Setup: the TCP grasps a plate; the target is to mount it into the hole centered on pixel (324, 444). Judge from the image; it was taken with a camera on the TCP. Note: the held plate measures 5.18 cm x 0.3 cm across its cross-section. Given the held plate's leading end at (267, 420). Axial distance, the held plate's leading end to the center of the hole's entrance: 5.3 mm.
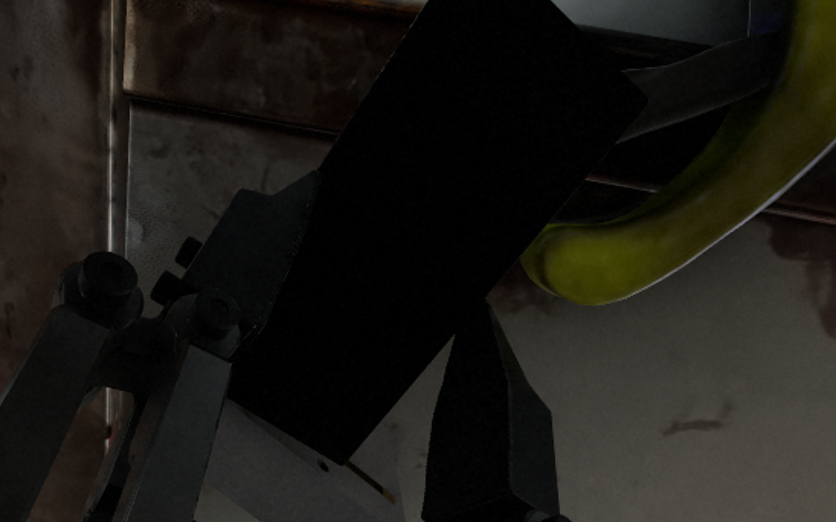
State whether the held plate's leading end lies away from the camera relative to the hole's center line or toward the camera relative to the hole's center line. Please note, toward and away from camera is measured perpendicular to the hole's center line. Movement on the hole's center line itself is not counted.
toward

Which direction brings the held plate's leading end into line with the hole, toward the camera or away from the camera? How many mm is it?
away, 29 mm
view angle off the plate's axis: 68°

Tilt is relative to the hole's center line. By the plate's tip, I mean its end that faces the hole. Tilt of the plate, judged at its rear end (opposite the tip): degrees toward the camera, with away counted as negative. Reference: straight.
-3°
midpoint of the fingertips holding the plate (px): (397, 244)
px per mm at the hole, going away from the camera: 1.2
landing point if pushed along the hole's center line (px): (255, 432)

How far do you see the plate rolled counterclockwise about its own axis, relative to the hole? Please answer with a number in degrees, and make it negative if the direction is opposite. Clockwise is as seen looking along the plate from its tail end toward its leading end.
5
